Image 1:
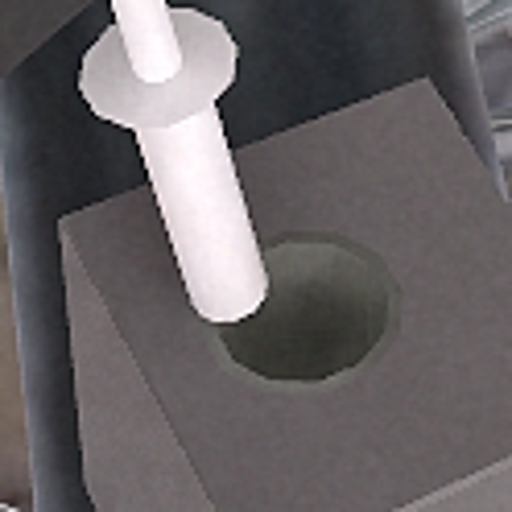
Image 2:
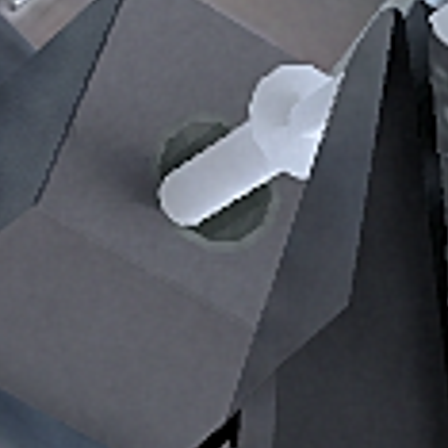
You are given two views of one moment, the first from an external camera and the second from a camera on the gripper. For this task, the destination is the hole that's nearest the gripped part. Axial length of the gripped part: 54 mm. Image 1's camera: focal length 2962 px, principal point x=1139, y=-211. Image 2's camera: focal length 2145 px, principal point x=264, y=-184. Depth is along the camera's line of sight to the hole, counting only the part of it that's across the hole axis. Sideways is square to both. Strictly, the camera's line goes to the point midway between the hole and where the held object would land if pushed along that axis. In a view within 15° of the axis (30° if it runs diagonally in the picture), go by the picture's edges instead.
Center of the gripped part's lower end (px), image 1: x=229, y=290
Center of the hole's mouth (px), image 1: x=302, y=310
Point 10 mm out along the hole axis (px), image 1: x=302, y=222
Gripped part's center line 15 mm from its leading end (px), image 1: x=186, y=156
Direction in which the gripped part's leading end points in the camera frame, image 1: [-0.05, 0.68, 0.73]
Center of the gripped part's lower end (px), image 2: x=185, y=197
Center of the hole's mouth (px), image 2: x=215, y=181
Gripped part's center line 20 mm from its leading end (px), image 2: x=281, y=134
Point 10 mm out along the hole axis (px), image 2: x=272, y=140
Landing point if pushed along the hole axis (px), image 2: x=176, y=203
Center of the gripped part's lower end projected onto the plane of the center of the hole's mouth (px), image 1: x=229, y=304

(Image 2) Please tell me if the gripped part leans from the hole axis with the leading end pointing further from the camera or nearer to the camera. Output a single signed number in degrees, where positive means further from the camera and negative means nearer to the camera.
9

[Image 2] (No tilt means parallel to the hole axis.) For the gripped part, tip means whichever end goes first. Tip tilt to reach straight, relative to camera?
9° toward the camera.

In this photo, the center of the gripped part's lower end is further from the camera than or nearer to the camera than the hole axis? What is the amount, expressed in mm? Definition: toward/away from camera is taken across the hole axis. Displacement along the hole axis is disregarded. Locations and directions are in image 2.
4.6 mm nearer

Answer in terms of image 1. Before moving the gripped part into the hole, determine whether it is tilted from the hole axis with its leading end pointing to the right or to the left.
Right

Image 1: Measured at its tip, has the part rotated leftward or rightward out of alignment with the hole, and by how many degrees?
Rightward, 9°
